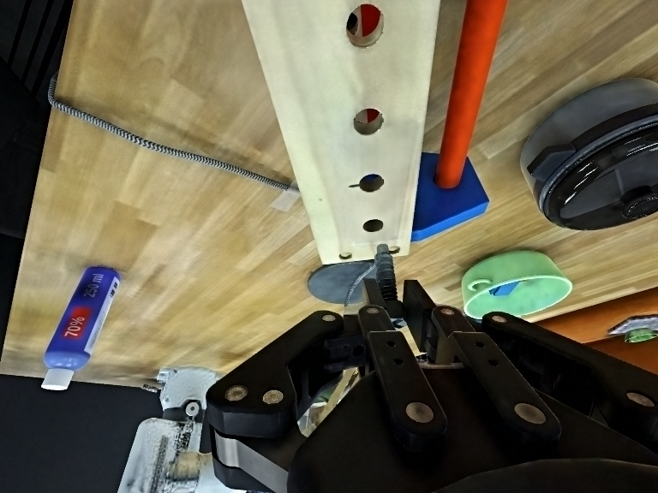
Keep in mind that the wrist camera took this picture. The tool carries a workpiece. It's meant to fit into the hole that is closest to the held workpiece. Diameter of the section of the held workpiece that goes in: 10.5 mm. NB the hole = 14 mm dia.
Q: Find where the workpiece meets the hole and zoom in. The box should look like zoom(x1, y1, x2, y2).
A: zoom(320, 200, 450, 330)
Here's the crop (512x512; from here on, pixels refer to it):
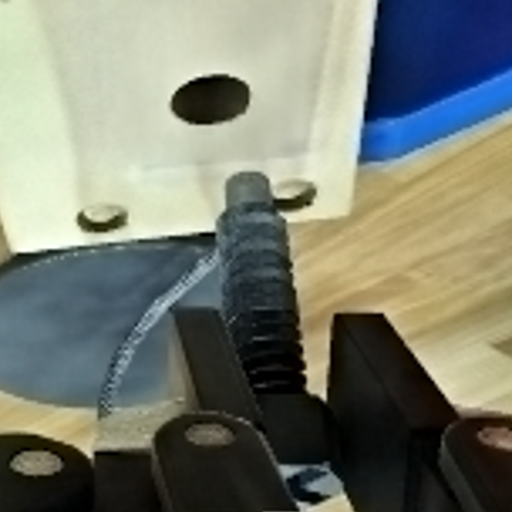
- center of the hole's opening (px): (211, 101)
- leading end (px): (246, 182)
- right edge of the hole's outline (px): (251, 94)
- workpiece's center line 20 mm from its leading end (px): (258, 289)
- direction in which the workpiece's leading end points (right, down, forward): [0.01, -0.81, 0.58]
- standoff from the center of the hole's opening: 22.2 mm
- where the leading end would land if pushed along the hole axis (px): (228, 77)
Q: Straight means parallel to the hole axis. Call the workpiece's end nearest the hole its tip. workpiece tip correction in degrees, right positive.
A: -3
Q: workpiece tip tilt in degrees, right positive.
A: 3
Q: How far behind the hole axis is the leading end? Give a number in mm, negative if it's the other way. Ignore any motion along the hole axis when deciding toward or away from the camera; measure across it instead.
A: -5.9
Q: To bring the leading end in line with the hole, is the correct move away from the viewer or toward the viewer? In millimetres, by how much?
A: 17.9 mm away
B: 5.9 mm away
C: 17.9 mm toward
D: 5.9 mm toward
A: B
